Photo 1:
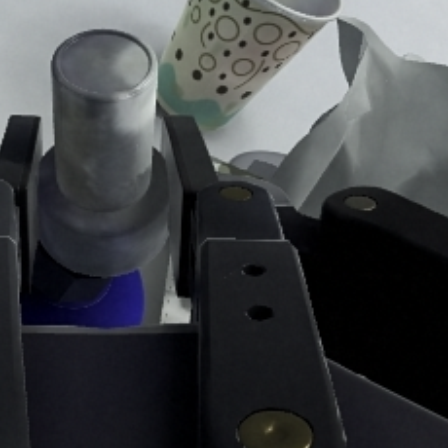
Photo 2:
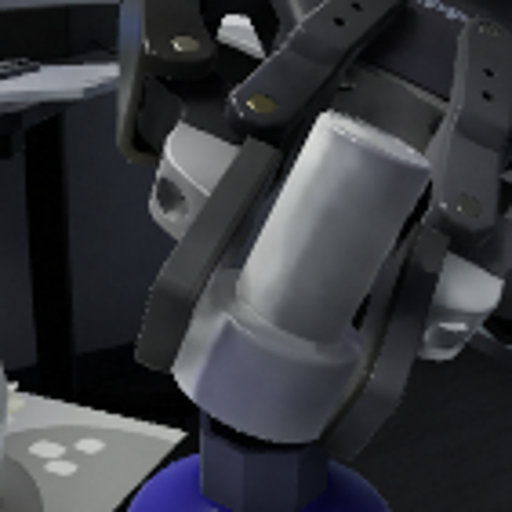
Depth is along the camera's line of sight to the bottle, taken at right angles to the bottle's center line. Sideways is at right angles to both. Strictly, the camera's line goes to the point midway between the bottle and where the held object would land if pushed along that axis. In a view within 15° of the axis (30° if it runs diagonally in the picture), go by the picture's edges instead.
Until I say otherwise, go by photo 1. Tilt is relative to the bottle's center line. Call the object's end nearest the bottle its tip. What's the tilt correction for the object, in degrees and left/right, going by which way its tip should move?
20° left
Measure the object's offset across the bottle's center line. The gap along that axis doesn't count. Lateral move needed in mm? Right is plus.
-1.9 mm
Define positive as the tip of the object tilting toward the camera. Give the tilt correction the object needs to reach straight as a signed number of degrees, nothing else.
11
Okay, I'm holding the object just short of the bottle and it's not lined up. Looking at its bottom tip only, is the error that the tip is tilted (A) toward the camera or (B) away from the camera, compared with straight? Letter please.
B
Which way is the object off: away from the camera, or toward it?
away
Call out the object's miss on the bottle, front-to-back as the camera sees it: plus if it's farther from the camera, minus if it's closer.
+1.6 mm
